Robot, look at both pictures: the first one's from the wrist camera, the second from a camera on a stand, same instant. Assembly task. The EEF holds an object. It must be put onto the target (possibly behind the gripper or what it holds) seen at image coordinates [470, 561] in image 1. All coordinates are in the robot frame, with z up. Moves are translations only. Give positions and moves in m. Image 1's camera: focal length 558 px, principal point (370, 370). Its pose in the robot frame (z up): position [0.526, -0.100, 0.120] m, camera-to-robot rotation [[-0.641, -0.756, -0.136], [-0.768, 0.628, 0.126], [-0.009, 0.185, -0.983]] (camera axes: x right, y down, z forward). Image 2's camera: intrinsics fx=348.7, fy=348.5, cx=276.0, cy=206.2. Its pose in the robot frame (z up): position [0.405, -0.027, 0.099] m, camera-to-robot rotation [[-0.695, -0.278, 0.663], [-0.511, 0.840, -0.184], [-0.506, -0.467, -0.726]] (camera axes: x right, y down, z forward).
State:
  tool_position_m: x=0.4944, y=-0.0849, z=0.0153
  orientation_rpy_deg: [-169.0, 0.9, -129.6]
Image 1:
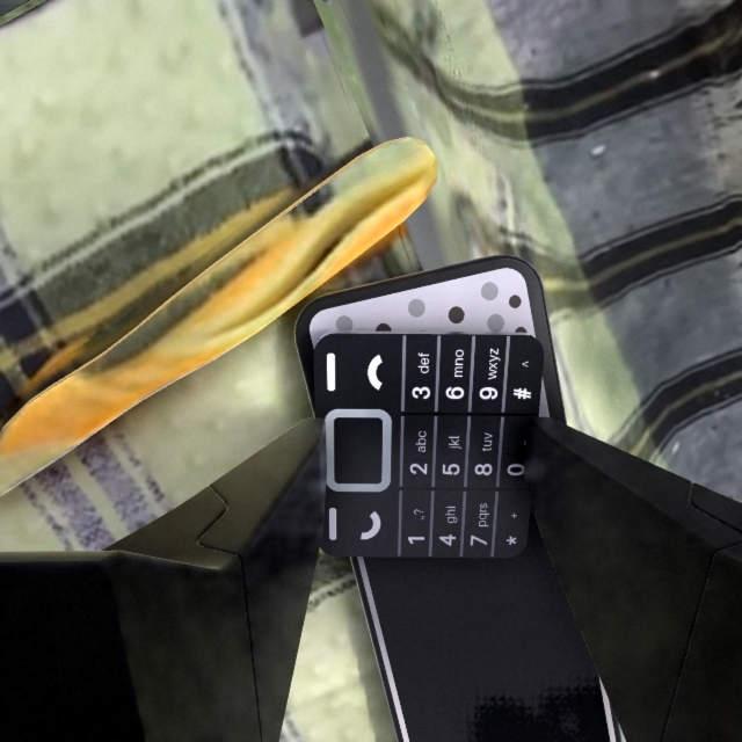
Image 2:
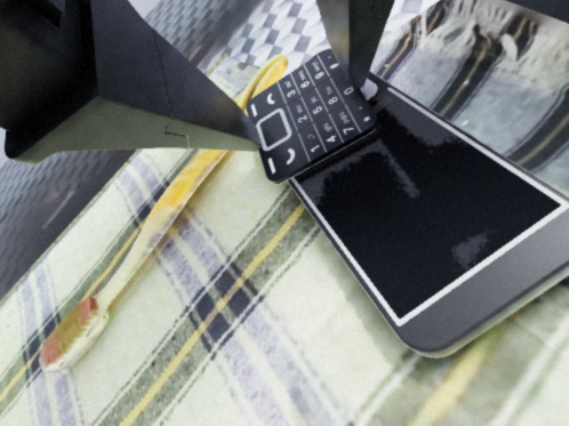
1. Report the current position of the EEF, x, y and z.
x=0.4944, y=-0.0849, z=0.0153

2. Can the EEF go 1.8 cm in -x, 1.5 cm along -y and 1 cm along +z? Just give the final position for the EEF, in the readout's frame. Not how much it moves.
x=0.4764, y=-0.0999, z=0.0253

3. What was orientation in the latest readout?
[-169.0, 0.9, -129.6]
